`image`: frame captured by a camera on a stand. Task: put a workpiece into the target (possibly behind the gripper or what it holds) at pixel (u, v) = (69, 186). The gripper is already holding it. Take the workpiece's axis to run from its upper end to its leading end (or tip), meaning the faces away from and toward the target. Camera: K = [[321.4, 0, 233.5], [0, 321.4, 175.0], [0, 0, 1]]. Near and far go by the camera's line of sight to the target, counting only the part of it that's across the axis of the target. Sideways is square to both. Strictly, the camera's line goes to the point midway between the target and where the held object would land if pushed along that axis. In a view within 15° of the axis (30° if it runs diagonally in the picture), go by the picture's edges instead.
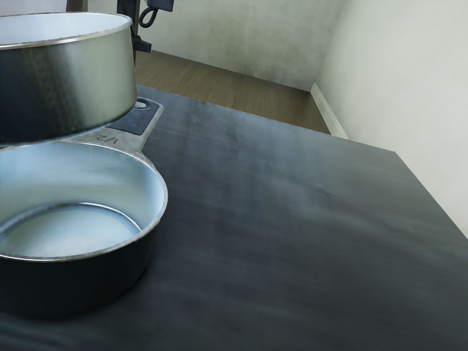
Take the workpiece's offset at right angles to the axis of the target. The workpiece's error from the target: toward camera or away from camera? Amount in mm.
Away from camera, 3.2 mm.
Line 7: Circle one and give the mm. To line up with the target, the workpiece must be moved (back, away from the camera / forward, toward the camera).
Forward, toward the camera, 3.2 mm
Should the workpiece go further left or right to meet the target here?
right
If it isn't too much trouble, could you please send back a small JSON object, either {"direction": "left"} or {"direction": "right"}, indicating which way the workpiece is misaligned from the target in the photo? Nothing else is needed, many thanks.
{"direction": "left"}
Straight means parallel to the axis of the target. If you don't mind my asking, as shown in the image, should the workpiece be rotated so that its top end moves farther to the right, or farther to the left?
Its top end should move 14° farther to the right.
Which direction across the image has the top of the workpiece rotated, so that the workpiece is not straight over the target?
Left
